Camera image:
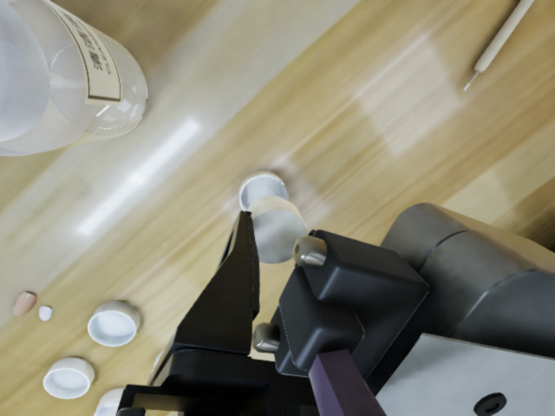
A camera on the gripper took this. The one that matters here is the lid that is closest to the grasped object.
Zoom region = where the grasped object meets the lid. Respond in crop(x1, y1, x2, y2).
crop(220, 160, 330, 270)
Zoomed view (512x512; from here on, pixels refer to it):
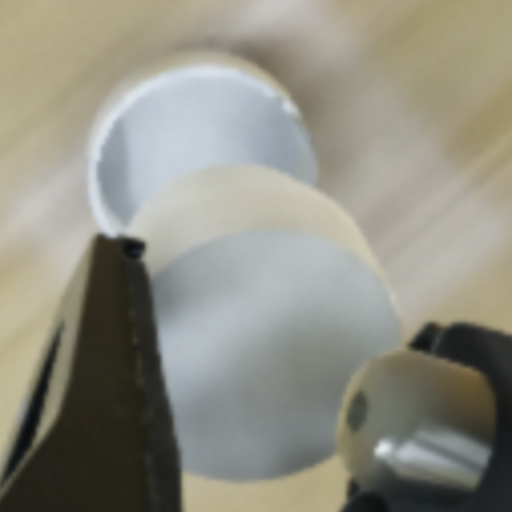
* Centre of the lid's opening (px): [203, 178]
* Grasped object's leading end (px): [229, 267]
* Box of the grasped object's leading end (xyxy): [116, 163, 339, 363]
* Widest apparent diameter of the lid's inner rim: 213 px
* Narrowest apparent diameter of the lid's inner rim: 198 px
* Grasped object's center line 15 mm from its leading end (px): [247, 324]
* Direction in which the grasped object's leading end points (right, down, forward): [-0.17, -0.42, 0.89]
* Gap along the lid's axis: 27.6 mm
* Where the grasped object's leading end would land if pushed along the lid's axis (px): [207, 195]
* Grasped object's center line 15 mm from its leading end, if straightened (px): [244, 315]
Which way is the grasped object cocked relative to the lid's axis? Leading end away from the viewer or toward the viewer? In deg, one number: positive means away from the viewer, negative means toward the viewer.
-5
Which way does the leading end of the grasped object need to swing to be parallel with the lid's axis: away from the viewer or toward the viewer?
Away
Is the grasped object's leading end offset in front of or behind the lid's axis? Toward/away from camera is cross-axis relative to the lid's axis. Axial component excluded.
Behind
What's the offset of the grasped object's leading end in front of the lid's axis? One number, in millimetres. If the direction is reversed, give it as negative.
-2.7
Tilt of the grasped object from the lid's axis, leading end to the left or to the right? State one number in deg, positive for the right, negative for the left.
0
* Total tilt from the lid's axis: 5°
